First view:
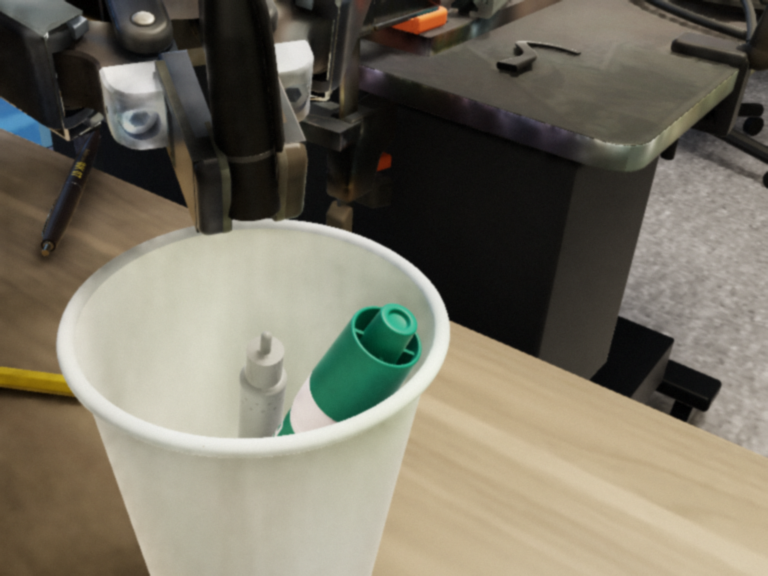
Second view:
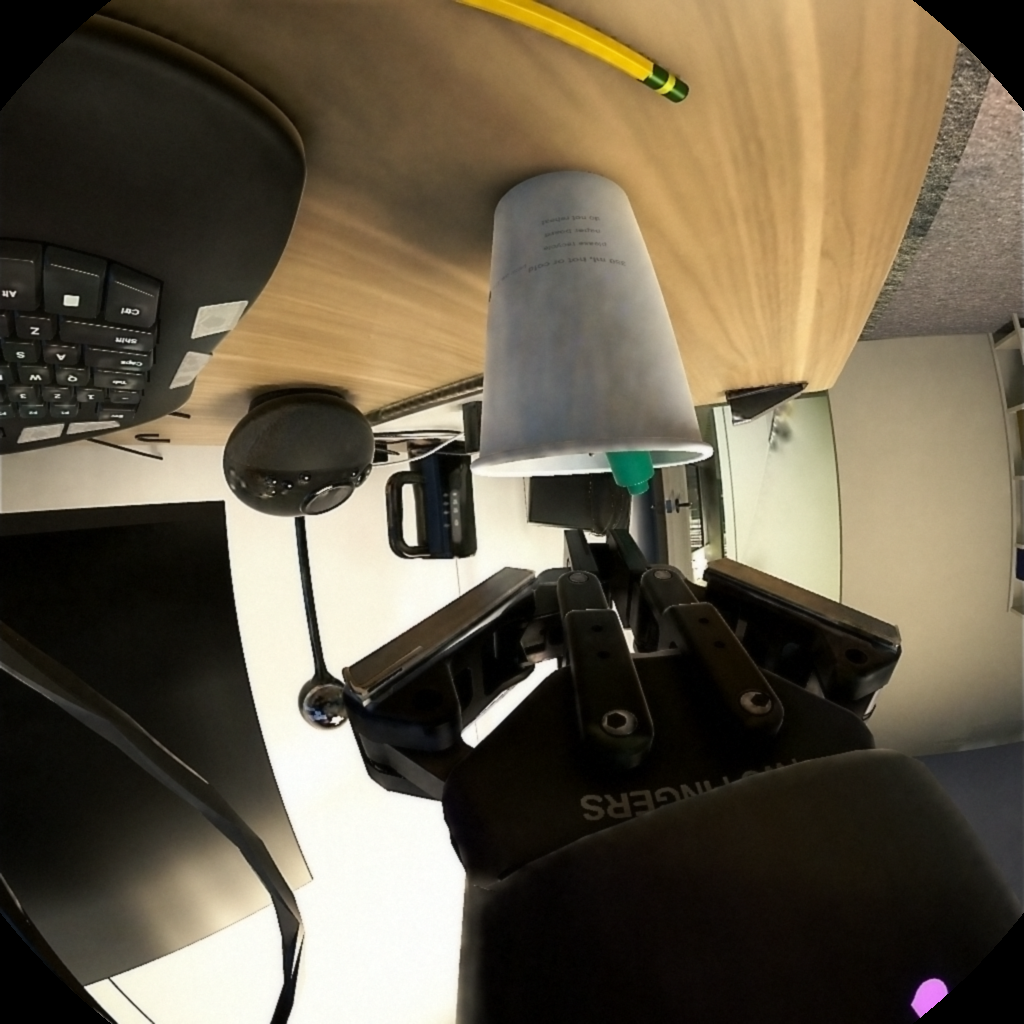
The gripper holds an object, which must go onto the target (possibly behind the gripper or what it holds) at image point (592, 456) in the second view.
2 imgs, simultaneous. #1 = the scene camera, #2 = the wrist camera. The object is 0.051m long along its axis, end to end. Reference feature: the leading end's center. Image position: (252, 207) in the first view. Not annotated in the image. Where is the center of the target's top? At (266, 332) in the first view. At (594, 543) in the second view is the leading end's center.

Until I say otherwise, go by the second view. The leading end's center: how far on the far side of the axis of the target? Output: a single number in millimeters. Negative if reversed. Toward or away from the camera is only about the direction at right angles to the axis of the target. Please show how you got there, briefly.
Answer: The second view: leading end at (594, 543), target at (592, 456)
The first view: leading end at (252, 207), target at (266, 332)
Let g be the gap along the axis, d the offset away from the second view's camera, and s the offset to the right in the second view
s ≈ -2.1 mm
In the second view it looks 32.2 mm out along the axis: 1.0 g + 0.09 d = 32.2
In the first view it looks 26.4 mm out along the axis: 0.8 g - 0.54 d + 0.26 s = 26.4
Solving: g = 32.4 mm, d = -1.9 mm
So: -1.9
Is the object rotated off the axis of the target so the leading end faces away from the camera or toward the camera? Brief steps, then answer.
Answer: If it were straight, the object would be seen about 96° from end-on
It's seen about 92° from end-on
Its tail end leans 96 - 92 = 4° toward the camera, so its leading end points away from the camera
So: Away
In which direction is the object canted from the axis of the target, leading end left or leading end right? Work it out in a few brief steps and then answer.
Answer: Leading end at (594, 543)
10 mm back along its center line: (594, 570)
If it were straight, that would be at (596, 569)
The difference has a component of 1.6 px left
At about 2.66 px/mm, that's 1.6 / 2.66 = 0.6 mm
Its tail end leans asin(0.6 / 10) = 3° that way, so its leading end points right
So: Right
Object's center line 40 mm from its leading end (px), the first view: (230, 16)
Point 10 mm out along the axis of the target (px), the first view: (266, 296)
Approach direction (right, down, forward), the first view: [-0.06, 0.83, 0.55]
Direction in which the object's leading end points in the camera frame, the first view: [0.02, 0.84, 0.54]
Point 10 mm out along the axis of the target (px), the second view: (595, 482)
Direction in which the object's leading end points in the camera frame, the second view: [-0.02, -1.00, 0.04]
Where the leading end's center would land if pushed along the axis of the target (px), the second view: (587, 456)
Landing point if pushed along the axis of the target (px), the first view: (255, 331)
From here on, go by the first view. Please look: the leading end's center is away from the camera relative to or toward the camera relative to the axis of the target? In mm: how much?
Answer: Away, 0.6 mm
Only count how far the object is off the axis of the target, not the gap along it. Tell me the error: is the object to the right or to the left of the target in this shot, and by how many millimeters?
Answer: To the left, 2.6 millimeters
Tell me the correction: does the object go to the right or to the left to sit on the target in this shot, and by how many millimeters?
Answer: To the right, 2.6 millimeters
